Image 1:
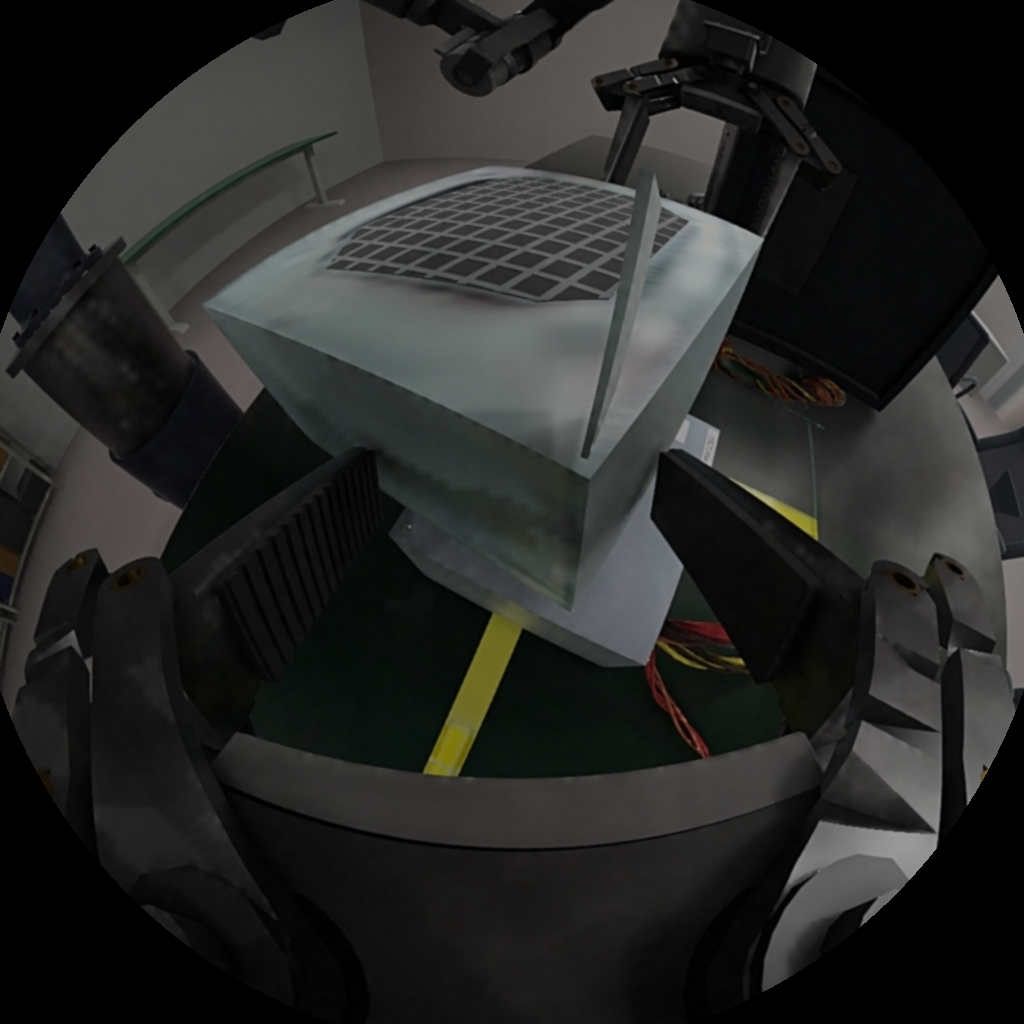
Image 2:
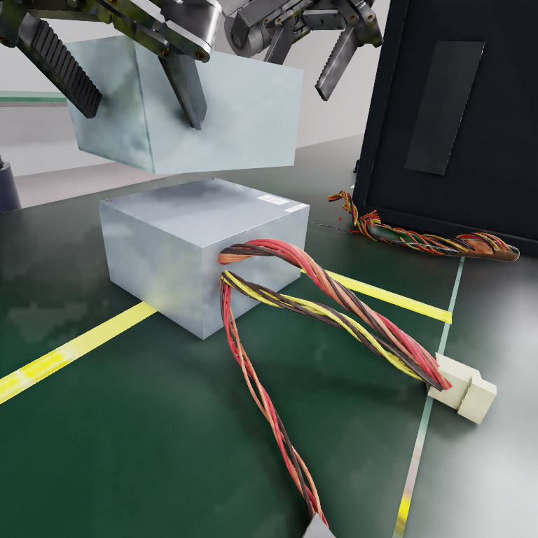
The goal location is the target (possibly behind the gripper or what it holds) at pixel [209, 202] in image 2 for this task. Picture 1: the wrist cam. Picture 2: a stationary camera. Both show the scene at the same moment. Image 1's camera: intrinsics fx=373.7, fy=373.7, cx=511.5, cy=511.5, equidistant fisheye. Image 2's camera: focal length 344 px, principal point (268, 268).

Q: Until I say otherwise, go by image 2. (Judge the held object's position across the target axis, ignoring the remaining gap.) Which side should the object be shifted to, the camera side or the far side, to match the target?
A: The camera side, 33.2 mm.
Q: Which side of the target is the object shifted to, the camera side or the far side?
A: The far side, 33.2 mm.
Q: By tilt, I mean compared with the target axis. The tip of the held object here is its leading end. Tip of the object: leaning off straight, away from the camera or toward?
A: Toward
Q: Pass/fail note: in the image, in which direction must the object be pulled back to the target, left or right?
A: Right
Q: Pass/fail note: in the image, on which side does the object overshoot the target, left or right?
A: Left
